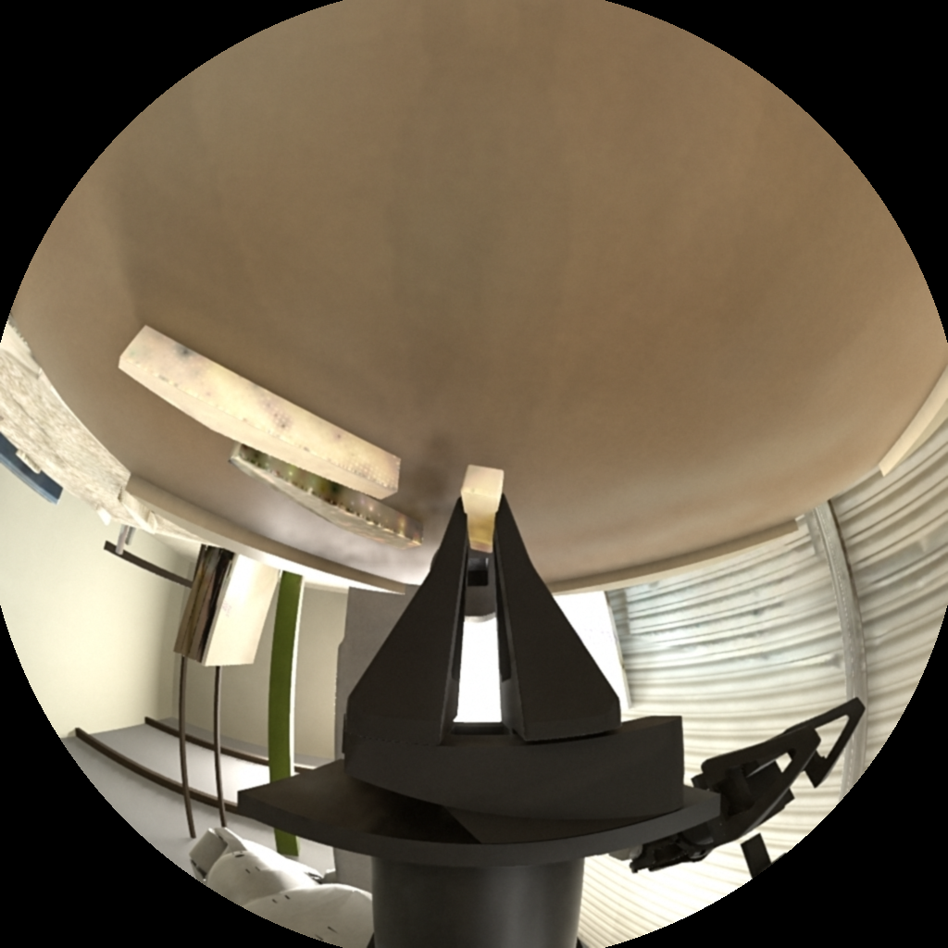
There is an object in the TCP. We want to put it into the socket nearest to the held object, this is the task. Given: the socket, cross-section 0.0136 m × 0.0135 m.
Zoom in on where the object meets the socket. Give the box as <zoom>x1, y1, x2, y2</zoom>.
<zoom>430, 490, 540, 600</zoom>
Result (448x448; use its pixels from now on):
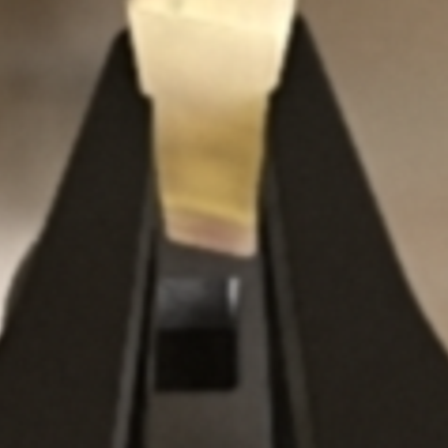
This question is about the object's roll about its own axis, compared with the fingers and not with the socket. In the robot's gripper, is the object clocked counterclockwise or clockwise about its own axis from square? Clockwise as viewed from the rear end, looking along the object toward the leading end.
Clockwise
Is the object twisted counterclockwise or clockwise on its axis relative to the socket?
Clockwise
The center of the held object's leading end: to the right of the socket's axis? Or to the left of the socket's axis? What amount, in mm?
Right, 4.3 mm
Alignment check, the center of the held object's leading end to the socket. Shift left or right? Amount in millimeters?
Left, 4.3 mm
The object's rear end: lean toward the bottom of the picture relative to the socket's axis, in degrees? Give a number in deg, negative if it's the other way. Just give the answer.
-3
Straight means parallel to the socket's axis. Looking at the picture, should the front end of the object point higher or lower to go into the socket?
higher
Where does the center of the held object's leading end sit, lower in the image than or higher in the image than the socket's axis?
Higher
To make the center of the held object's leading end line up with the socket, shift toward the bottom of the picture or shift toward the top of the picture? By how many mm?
Down, 8.0 mm
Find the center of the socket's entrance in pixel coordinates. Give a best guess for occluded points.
(182, 335)
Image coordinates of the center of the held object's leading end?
(221, 208)
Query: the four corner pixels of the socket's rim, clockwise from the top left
(123, 277), (241, 277), (242, 393), (121, 393)
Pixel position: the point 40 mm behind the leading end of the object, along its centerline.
(220, 9)
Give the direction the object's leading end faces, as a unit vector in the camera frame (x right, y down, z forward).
[0.03, 0.55, 0.84]
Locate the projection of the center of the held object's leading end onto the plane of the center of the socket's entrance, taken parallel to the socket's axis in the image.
(219, 267)
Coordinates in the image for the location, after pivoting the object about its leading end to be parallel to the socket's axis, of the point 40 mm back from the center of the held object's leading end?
(226, 35)
